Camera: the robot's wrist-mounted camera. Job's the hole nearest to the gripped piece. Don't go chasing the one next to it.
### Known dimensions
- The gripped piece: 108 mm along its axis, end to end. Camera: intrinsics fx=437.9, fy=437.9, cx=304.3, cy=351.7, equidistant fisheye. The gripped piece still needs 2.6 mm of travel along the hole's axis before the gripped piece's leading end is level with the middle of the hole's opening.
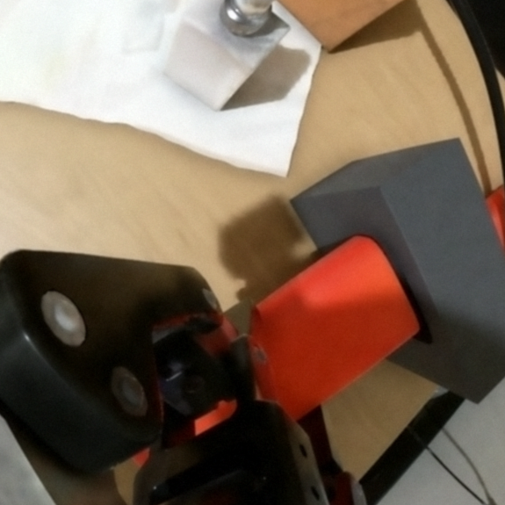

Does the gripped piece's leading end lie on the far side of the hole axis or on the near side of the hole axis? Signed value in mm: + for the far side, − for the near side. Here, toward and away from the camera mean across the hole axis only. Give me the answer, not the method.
-5.7

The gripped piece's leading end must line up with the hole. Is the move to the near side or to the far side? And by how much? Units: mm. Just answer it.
5.7 mm to the far side

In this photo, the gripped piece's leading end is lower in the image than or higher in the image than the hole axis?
higher

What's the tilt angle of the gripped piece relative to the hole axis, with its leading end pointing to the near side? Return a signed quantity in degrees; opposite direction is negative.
4

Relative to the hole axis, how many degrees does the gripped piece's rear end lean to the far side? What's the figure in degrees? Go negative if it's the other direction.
4

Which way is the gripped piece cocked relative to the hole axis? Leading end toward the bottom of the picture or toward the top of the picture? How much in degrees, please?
2° down

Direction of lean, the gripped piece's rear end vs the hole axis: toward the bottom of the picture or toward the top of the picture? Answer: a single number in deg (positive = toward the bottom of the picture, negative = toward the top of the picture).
-2
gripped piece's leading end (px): (388, 283)
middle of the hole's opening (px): (399, 298)
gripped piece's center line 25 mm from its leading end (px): (333, 323)
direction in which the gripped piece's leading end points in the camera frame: [0.80, -0.59, 0.11]
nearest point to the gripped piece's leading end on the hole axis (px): (394, 302)
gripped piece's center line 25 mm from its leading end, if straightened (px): (335, 324)
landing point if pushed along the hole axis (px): (393, 279)
